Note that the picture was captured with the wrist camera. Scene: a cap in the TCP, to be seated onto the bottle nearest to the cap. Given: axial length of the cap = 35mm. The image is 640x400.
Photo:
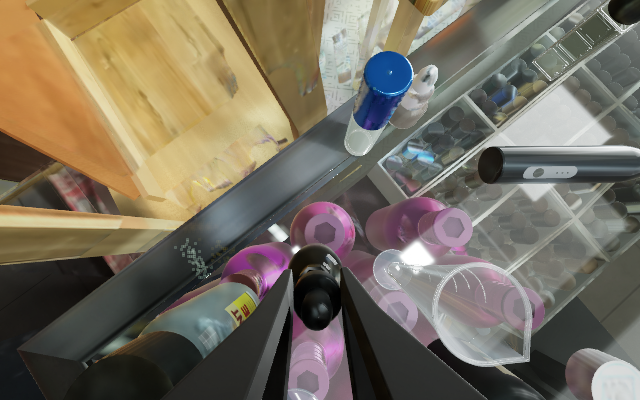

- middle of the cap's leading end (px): (317, 293)
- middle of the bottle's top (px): (314, 282)
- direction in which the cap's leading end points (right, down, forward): [0.00, 0.13, 0.99]

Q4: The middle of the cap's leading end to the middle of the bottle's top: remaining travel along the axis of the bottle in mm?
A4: Hard to tell when looking along the axis: probably 0 to 13 mm. A look from the side would settle it.
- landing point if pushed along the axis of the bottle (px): (317, 289)

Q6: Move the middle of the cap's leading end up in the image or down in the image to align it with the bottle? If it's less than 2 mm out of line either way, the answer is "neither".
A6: up

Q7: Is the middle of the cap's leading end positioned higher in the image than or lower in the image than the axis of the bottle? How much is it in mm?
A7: lower, 3.2 mm

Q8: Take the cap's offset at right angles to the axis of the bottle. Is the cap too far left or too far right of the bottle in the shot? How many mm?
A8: Right, 1.5 mm

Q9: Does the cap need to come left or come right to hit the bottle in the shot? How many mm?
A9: Left, 1.5 mm

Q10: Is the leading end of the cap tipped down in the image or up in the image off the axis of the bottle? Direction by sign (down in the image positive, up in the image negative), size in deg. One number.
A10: 0

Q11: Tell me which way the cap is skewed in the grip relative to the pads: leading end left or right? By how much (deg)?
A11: right, 1°
